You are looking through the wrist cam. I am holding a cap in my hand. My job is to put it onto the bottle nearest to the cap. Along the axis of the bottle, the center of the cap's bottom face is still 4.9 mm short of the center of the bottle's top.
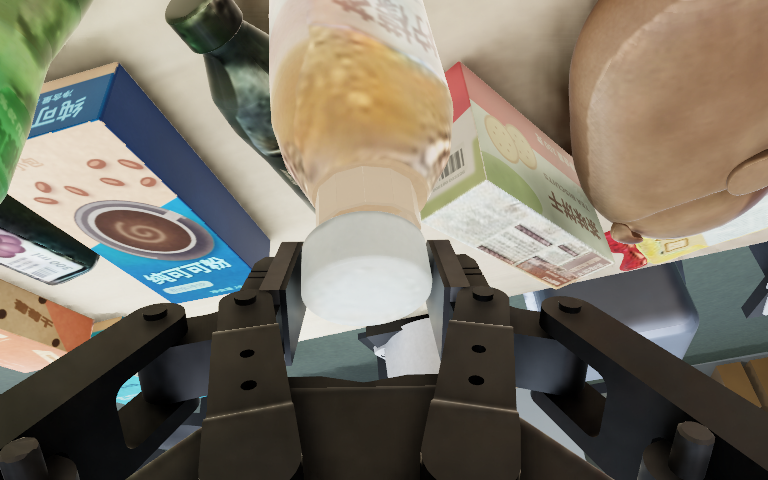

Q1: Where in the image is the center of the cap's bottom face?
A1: (363, 250)
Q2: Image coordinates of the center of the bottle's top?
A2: (368, 233)
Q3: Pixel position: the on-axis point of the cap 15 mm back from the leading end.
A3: (367, 290)
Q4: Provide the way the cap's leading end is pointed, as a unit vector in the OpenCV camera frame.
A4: [-0.09, -0.79, 0.61]
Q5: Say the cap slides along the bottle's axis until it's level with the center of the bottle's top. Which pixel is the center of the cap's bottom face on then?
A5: (363, 237)
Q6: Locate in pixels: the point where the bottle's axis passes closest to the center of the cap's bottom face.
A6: (369, 246)
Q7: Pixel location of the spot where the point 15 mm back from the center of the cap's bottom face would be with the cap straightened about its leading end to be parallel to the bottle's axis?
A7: (366, 293)
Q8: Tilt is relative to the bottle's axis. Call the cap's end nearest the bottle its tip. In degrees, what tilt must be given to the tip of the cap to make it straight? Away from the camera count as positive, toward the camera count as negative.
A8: -5°
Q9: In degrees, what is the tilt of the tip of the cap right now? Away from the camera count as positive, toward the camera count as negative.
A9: +5°
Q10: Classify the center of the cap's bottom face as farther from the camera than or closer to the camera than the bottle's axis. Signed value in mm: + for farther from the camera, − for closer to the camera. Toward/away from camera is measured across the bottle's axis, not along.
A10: 2.1
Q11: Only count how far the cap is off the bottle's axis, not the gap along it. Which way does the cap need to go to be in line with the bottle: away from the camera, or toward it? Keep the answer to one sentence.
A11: It needs to go toward the camera.
